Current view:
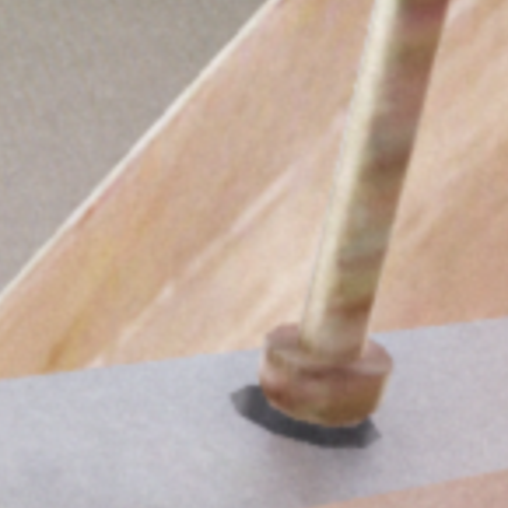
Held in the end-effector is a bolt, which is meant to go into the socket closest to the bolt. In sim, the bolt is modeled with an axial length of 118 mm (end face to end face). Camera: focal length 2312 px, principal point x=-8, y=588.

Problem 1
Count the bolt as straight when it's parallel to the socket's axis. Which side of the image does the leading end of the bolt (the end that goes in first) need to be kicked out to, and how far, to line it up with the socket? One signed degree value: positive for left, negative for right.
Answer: 2°
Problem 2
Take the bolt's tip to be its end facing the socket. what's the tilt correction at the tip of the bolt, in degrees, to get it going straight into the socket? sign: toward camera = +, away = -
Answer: +4°
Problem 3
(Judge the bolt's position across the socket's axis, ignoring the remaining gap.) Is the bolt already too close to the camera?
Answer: No
